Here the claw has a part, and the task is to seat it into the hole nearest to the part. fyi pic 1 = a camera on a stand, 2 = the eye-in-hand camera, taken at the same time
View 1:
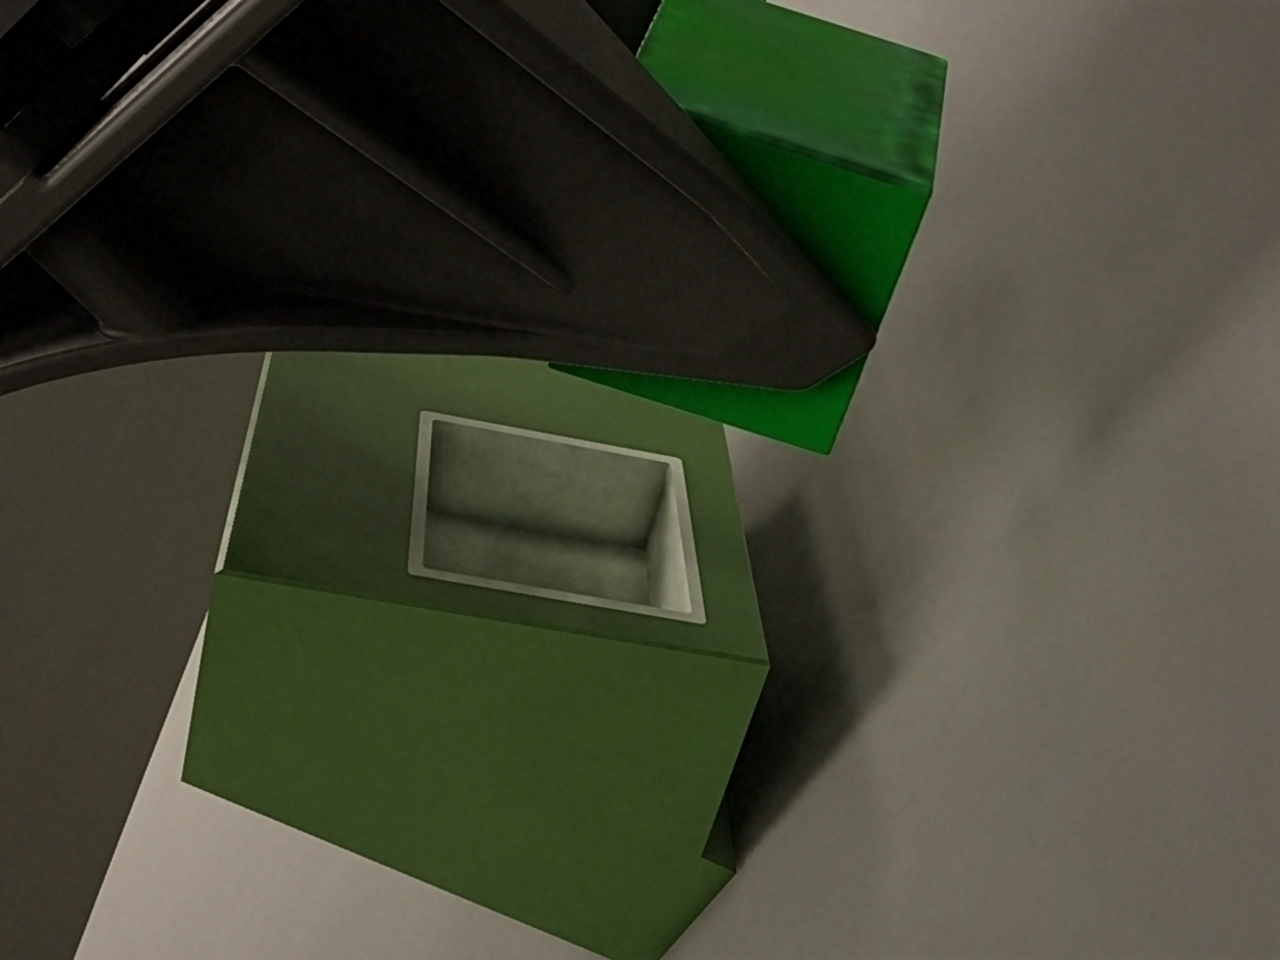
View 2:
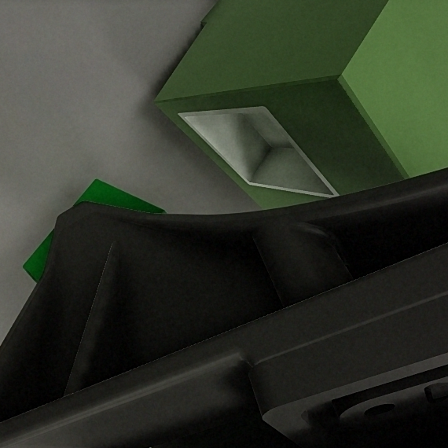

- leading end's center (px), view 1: (710,336)
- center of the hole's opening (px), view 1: (555,511)
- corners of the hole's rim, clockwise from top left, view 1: (432,418), (670,463), (691,613), (422,567)
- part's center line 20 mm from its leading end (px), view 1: (751,208)
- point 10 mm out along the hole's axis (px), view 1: (571,454)
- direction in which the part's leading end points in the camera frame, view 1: [-0.24, 0.77, 0.59]
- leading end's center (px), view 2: (157,226)
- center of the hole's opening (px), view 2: (255,153)
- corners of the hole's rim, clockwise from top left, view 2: (183,116), (263,111), (334,195), (249,182)
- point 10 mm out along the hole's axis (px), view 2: (238,178)
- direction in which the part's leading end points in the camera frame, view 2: [0.62, -0.77, 0.13]
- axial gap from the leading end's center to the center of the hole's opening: 37.0 mm
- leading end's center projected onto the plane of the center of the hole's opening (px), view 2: (215,137)
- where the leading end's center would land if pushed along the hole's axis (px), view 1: (641,558)
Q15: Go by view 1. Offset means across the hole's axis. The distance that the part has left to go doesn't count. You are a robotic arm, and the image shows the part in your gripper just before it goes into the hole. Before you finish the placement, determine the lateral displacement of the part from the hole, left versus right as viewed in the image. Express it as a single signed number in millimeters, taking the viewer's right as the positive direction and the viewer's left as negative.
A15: +13.9 mm
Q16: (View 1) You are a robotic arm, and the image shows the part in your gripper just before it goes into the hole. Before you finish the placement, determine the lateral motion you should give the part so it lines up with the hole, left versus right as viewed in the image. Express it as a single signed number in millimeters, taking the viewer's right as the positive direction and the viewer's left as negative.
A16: -13.9 mm
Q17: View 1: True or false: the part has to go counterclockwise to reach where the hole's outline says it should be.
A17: True.
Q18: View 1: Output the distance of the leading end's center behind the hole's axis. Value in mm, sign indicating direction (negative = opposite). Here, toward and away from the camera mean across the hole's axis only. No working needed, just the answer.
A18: -5.8
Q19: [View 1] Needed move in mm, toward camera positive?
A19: -5.8 mm
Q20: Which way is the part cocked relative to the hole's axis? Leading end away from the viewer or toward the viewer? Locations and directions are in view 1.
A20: away
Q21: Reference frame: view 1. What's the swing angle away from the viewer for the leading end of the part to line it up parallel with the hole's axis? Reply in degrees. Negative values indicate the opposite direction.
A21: -6.1
